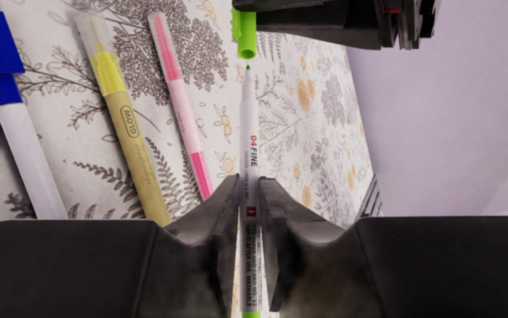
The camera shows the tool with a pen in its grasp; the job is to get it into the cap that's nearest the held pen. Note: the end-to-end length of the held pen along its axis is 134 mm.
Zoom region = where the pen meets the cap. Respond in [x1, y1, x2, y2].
[200, 0, 300, 100]
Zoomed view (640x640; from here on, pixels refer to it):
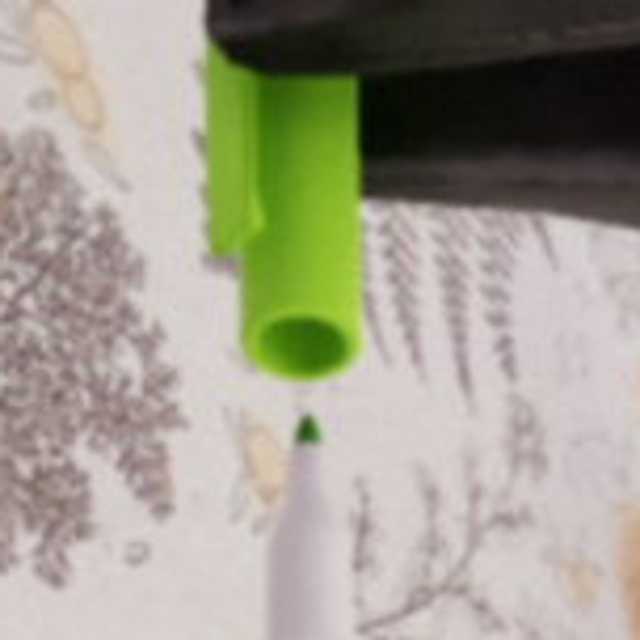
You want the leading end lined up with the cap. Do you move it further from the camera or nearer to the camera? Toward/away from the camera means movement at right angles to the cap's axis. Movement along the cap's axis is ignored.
Further
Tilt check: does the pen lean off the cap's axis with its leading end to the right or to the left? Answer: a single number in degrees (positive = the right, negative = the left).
0
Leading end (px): (307, 416)
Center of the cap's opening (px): (300, 346)
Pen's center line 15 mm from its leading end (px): (309, 571)
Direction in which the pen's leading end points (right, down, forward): [-0.02, -0.97, 0.26]
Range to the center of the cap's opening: 18.4 cm
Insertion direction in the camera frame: [-0.02, -0.96, 0.26]
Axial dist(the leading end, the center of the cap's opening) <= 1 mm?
No
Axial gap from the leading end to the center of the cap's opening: 9 mm
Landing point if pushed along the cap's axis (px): (306, 323)
